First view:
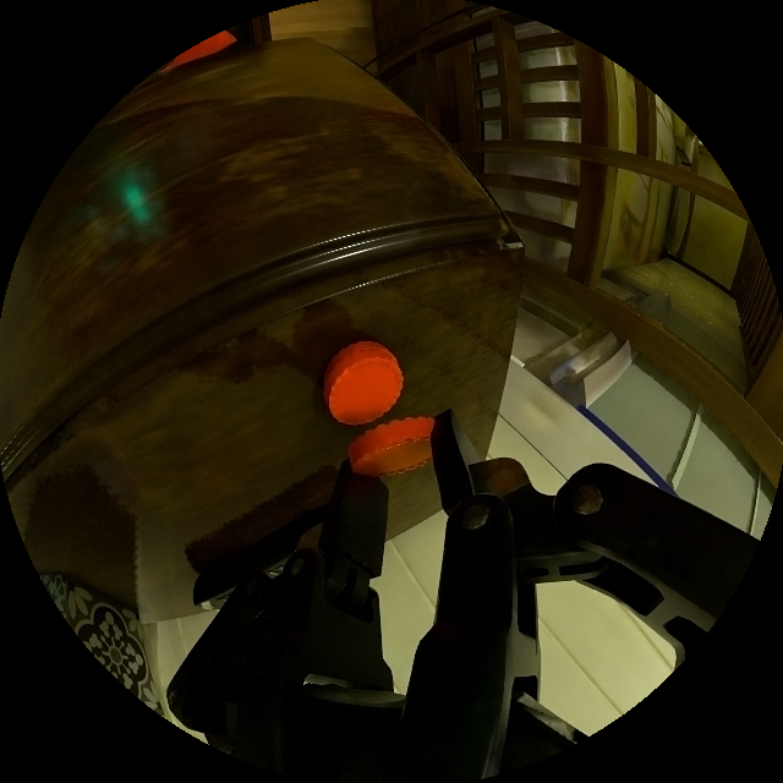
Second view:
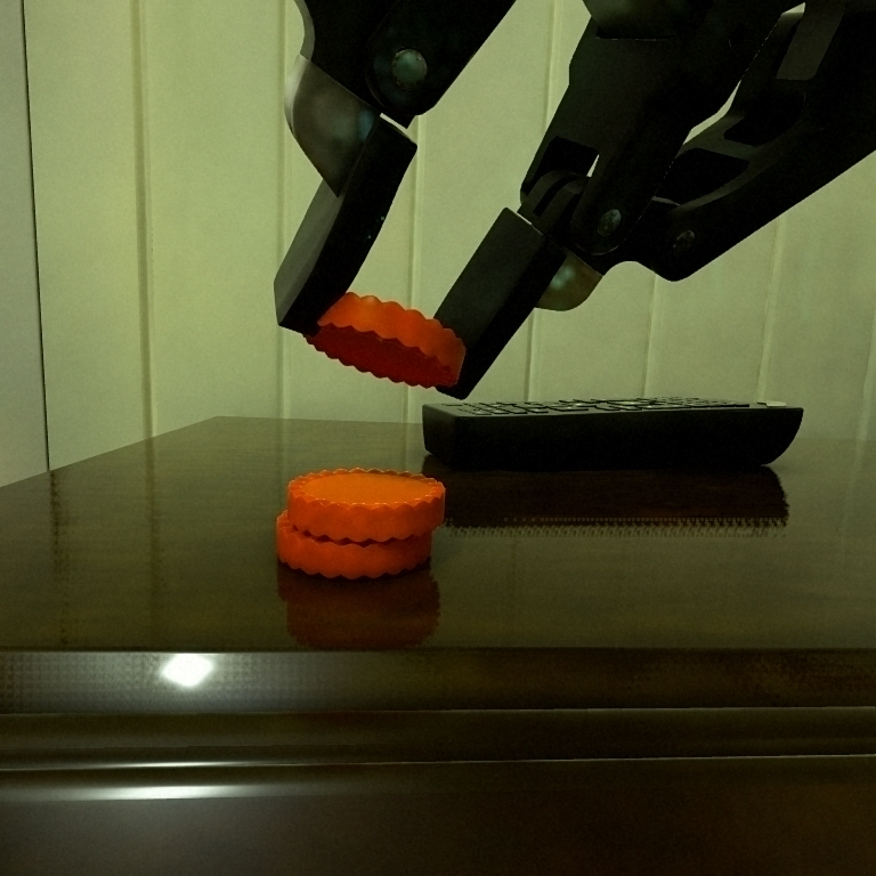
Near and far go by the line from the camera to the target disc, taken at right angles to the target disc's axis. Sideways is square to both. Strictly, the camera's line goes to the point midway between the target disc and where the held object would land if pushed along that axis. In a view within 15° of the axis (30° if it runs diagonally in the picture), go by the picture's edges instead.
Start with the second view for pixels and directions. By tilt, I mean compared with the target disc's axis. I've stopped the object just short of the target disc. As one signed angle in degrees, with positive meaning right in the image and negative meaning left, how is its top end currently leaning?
15.1°

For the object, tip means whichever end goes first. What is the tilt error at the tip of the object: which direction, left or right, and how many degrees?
Left, 15.1°

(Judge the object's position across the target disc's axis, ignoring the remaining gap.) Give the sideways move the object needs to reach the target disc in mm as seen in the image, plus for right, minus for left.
-1.7 mm

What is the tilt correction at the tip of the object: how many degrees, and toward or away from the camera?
14.8° away from the camera
